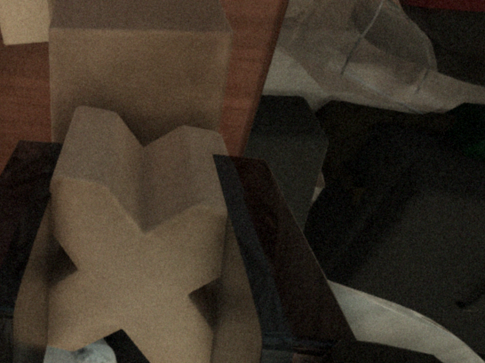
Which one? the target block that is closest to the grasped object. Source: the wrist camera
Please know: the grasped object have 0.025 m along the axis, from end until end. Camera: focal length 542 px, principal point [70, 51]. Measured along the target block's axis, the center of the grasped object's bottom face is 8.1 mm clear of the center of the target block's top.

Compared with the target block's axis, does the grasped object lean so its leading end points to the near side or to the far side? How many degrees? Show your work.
Leading end at [135, 184]
20 mm back along its center line: [133, 257]
If it were straight, that would be at [141, 291]
The difference has a component of 28.5 px to the near side
At about 5.08 px/mm, that's 28.5 / 5.08 = 5.6 mm
Its rear end leans asin(5.6 / 20) = 16° that way, so its leading end points to the far side
Answer: far side, 16°
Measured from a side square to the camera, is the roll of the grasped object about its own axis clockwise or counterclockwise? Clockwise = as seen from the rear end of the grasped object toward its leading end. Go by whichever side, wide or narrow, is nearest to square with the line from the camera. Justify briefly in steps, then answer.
Across its leading end, its midline runs from [64, 169] to [206, 199]
Square to the camera, that would run from [64, 180] to [208, 188]
So it's rolled about 9° clockwise
Answer: clockwise
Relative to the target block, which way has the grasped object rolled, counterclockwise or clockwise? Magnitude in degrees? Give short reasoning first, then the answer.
Across its leading end, its midline runs from [64, 169] to [206, 199]
Matched to the target block, that would run from [64, 178] to [208, 190]
So it's rolled about 8° clockwise
Answer: clockwise, 8°
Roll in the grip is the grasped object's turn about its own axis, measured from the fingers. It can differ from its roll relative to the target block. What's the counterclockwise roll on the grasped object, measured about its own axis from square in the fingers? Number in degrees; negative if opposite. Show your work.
Across its leading end, its midline runs from [64, 169] to [206, 199]
Square in the fingers, that would run from [64, 177] to [208, 191]
So it's rolled about 7° clockwise
Answer: -7
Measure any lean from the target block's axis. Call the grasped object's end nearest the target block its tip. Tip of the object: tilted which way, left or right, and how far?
2° to the right
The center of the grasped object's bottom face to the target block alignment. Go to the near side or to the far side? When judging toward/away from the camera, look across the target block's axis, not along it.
near side
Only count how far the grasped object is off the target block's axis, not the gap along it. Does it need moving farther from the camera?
No.
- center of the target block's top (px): [135, 106]
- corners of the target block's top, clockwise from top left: [46, 28], [236, 32], [213, 174], [51, 168]
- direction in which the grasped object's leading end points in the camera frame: [0.13, -0.24, 0.96]
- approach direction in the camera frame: [0.06, -0.50, 0.87]
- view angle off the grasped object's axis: 27°
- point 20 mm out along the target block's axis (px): [142, 191]
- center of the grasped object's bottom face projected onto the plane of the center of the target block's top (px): [133, 152]
